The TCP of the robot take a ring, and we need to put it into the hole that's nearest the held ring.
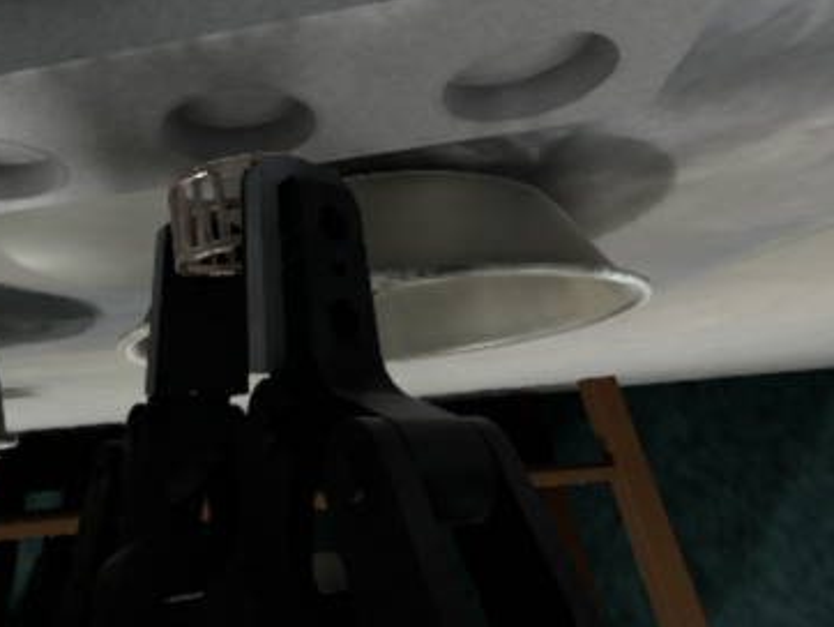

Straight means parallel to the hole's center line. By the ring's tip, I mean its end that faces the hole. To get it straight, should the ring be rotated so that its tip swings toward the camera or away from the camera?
Away from the camera
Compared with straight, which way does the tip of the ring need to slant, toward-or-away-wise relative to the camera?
Away from the camera
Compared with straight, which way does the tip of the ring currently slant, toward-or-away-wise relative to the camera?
Toward the camera
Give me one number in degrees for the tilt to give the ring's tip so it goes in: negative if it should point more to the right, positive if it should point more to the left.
-6°
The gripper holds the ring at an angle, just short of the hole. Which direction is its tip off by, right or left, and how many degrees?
Left, 6 degrees
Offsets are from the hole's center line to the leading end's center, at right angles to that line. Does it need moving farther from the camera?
No.
